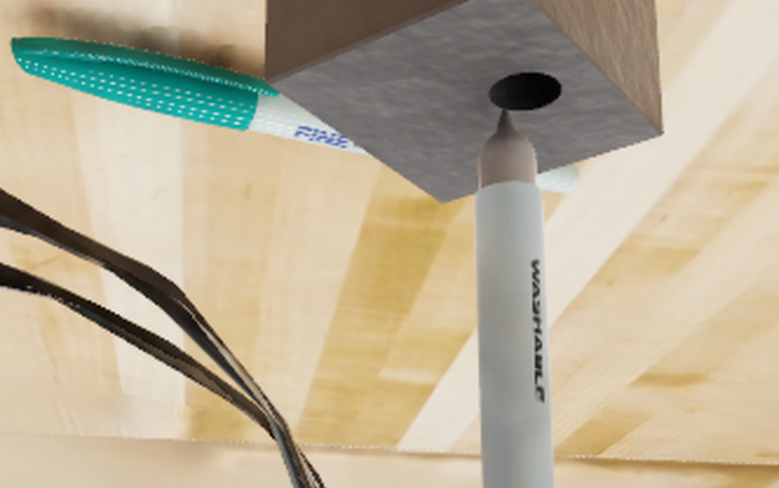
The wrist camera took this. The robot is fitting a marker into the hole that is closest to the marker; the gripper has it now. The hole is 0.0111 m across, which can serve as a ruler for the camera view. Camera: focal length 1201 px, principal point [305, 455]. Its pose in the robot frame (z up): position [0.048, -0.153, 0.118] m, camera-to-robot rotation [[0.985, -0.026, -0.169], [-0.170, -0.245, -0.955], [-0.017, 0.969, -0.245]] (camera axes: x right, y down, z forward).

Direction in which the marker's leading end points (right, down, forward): [0.01, -0.97, 0.23]
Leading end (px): [505, 109]
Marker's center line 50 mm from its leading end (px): [515, 419]
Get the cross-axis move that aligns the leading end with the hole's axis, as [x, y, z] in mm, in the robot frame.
[3.1, 2.0, 0.0]
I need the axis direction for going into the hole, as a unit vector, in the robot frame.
[0.00, 0.00, -1.00]
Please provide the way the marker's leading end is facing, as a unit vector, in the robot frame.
[-0.01, 0.01, -1.00]
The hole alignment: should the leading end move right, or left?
Right
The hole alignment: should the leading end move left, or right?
Right
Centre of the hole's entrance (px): [525, 92]
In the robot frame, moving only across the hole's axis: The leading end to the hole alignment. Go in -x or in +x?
+x
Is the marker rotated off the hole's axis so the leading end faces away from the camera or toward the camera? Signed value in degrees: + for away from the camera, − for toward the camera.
-0.7
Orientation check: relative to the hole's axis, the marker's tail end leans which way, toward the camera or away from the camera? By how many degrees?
Away, 0.7 deg
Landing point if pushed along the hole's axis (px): [504, 100]
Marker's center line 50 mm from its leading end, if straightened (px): [513, 418]
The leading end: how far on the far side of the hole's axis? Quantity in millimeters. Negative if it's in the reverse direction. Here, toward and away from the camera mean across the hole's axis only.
2.0
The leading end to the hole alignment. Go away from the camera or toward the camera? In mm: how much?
Toward, 2.0 mm
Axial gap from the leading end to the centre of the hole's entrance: 1.6 mm
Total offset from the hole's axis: 3.7 mm
